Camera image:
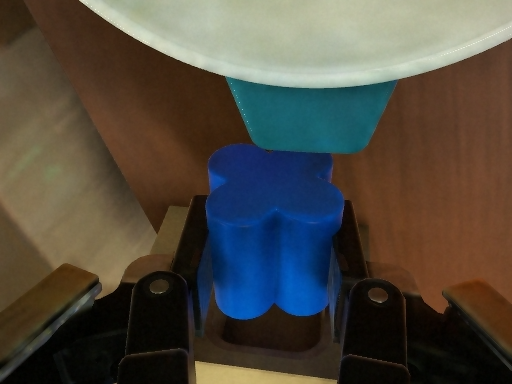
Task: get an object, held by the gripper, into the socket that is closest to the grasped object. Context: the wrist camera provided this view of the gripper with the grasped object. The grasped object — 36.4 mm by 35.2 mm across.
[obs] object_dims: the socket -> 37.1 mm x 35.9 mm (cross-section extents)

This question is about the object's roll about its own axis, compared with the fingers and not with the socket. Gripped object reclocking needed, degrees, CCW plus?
-6.6°
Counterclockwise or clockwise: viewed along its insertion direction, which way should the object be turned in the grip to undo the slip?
It should be turned clockwise in the grip.
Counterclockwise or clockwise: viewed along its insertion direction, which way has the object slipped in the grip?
It has slipped counterclockwise in the grip.
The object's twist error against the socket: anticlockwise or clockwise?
The twist error is anticlockwise.
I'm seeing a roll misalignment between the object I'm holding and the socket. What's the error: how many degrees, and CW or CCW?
12.0° CCW
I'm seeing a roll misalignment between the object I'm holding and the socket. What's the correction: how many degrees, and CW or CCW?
12.0° CW
